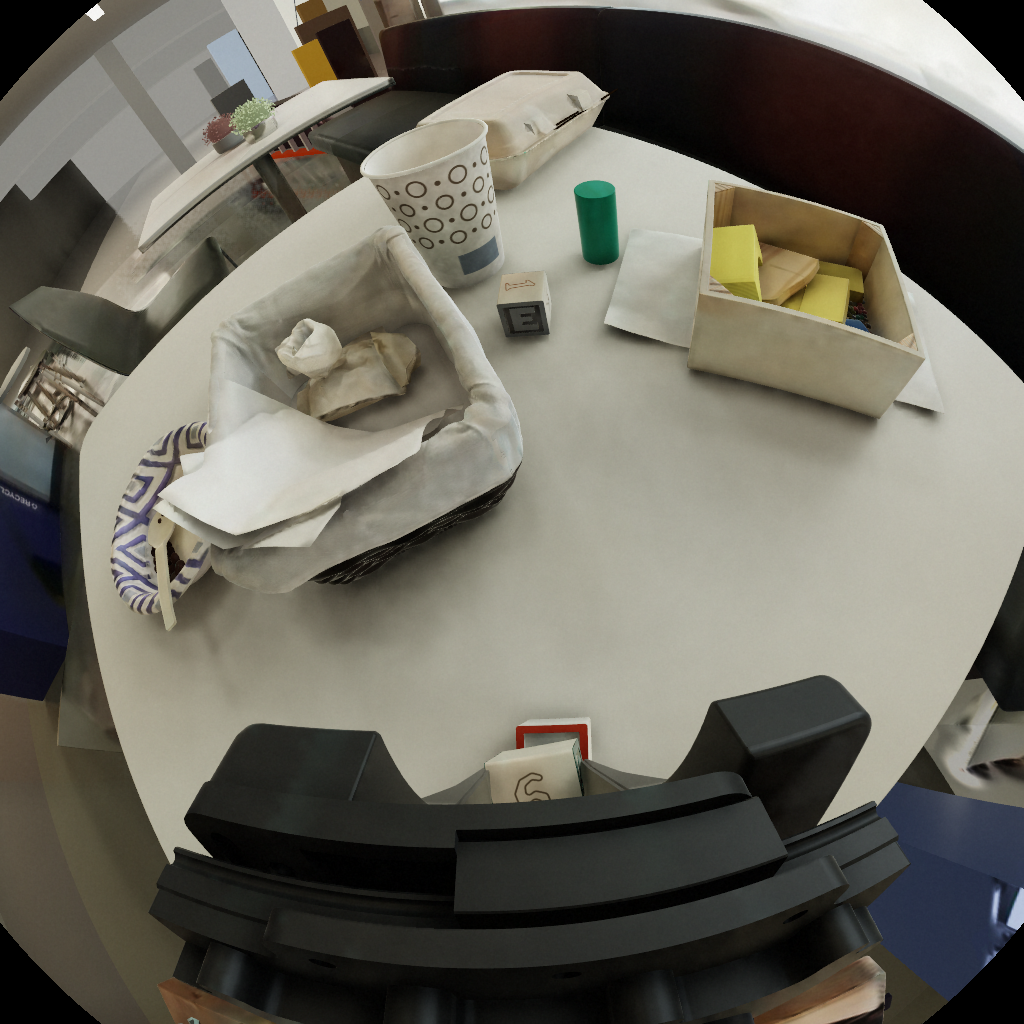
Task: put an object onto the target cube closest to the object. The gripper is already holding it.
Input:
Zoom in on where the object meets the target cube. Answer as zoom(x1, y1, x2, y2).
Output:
zoom(460, 660, 640, 840)
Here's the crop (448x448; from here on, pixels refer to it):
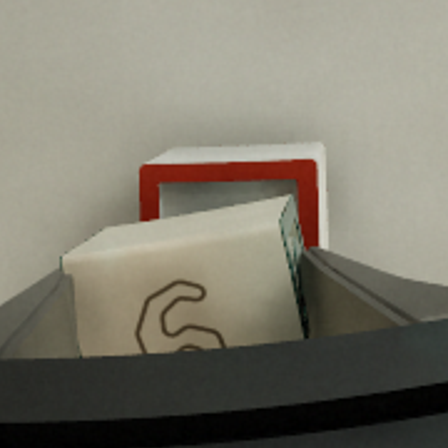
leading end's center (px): [217, 298]
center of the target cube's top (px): [229, 247]
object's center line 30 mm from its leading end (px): [189, 344]
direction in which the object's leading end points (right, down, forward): [0.19, 0.36, 0.91]
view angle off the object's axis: 14.1°
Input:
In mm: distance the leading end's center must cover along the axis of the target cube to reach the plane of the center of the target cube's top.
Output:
Can't tell exactly when looking along the axis: roughly 5 to 25 mm. A look from the side would help.
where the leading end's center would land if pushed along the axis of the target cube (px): [224, 287]
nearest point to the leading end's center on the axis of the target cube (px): [222, 256]
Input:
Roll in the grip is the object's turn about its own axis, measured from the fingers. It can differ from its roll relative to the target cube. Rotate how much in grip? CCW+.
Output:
-7.2°
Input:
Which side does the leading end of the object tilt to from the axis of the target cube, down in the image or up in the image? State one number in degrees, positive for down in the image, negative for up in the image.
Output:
+0.3
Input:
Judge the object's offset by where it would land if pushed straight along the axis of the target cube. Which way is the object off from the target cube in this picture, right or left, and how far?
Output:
Left, 0.8 mm
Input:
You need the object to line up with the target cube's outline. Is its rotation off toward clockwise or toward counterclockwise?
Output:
It's off toward counterclockwise.
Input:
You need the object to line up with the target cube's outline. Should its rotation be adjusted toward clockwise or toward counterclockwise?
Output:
It should be adjusted toward clockwise.
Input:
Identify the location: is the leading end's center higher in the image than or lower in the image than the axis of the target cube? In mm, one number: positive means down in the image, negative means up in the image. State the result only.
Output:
+7.0
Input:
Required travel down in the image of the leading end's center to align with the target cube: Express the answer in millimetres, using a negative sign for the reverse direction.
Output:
-7.0
